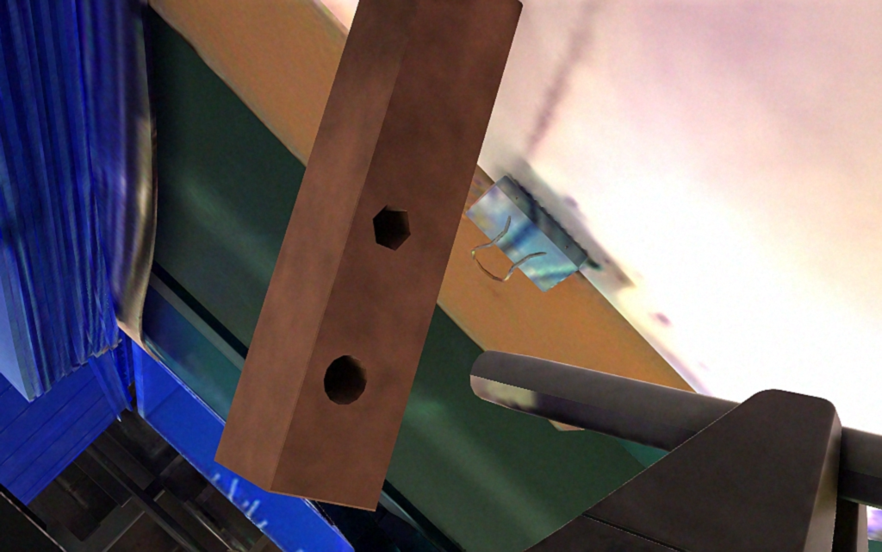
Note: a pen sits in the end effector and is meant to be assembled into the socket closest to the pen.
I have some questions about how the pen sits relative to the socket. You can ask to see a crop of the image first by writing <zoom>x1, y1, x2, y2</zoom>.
<zoom>250, 102, 700, 552</zoom>
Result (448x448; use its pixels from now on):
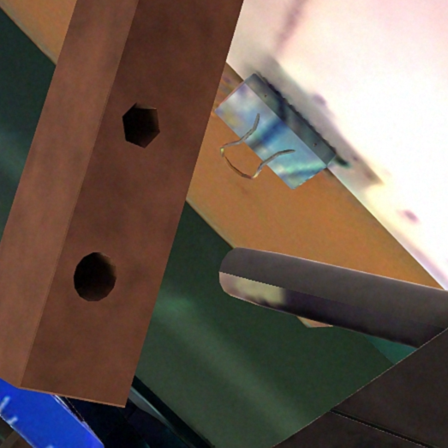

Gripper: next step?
Swing the pen's tail end 3° to the near side, pivoting on its leading end. Shift the pen 9.1 mm toward the bottom of the picture and 2.2 mm to the near side. Then push it straight in.
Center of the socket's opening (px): (95, 276)
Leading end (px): (233, 270)
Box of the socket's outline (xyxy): [73, 252, 116, 301]
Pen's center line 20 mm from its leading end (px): (309, 289)
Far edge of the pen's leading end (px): (250, 275)
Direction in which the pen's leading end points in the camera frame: [-0.64, -0.08, 0.76]
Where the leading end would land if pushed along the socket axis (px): (114, 240)
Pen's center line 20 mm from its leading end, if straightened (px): (305, 288)
